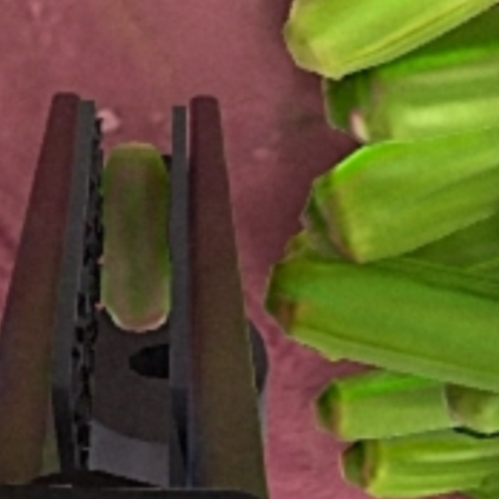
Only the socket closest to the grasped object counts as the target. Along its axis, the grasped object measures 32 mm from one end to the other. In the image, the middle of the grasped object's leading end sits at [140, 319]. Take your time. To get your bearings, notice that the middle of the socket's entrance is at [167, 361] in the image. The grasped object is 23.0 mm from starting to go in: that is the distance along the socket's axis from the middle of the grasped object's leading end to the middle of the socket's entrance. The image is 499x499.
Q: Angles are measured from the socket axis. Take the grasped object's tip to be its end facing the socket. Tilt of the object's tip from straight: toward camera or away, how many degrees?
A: Toward, 13°
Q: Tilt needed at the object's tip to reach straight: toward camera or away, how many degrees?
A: Away, 13°
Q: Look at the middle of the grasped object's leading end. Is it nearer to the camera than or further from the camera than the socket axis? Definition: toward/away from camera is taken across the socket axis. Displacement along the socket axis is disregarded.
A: Nearer
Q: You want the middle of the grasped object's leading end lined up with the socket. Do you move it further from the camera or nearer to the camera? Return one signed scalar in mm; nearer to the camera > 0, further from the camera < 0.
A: -8.0
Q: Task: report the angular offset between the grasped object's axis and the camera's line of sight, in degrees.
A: 51
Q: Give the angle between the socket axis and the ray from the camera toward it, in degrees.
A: 36
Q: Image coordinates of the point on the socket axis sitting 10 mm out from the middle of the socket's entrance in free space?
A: [165, 328]
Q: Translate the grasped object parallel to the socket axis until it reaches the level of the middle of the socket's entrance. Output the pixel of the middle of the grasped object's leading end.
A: [148, 398]
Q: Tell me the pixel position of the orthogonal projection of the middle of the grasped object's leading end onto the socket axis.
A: [161, 280]
